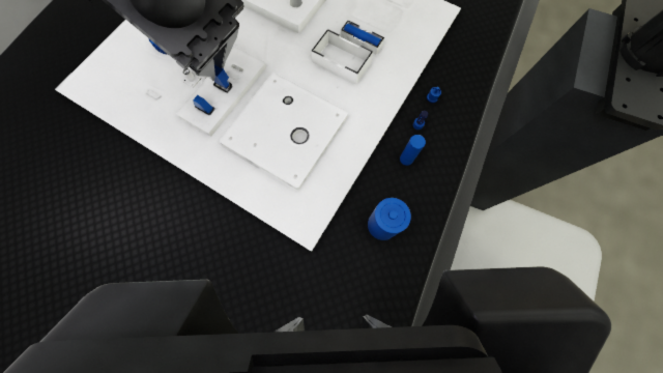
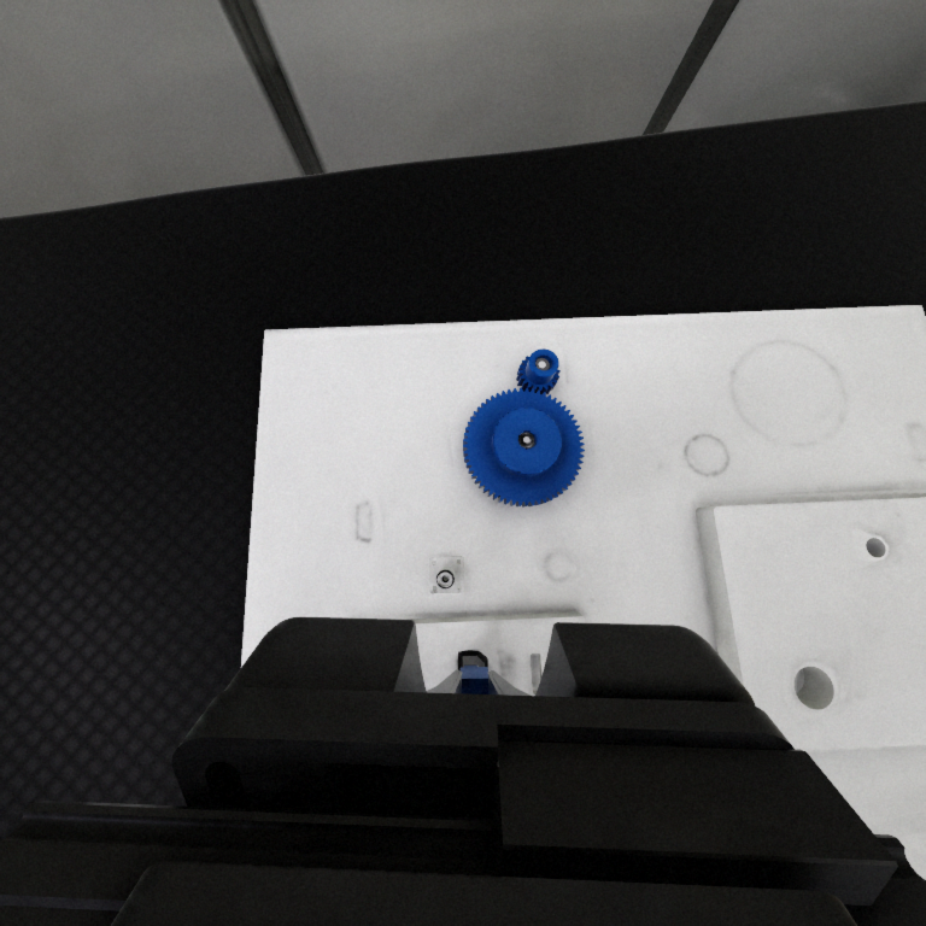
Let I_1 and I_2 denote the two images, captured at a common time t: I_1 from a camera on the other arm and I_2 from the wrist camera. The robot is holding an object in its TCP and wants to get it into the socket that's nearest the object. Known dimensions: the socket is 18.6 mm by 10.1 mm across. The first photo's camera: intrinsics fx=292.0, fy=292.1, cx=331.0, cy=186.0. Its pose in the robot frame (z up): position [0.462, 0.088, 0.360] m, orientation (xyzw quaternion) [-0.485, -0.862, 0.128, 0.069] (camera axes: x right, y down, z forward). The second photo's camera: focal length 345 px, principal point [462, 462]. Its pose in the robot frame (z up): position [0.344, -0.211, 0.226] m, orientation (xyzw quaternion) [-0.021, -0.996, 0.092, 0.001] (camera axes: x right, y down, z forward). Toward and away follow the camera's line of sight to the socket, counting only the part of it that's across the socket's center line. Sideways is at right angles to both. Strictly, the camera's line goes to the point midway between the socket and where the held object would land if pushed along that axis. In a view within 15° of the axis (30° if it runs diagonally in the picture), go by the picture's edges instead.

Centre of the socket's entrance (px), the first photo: [223, 84]
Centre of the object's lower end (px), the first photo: [223, 83]
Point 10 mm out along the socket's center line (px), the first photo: [220, 79]
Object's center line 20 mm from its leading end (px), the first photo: [215, 72]
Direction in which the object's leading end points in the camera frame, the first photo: [0.10, 0.32, 0.94]
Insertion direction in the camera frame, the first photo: [0.01, 0.29, 0.96]
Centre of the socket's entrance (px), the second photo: [474, 677]
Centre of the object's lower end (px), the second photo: [474, 686]
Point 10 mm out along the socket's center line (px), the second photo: [474, 687]
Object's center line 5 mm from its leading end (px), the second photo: [474, 690]
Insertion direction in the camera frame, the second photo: [0.00, 0.18, 0.98]
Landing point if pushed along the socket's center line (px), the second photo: [474, 682]
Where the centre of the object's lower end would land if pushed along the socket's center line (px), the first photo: [224, 85]

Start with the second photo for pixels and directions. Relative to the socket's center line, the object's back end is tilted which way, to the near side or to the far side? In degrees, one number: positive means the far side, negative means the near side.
-5

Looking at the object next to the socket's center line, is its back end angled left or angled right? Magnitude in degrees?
Left, 1°

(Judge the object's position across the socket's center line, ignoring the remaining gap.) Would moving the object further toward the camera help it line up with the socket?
Yes

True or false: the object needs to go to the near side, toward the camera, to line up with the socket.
True

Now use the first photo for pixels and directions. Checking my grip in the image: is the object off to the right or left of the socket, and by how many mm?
Right, 1 mm

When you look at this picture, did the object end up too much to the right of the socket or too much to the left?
right
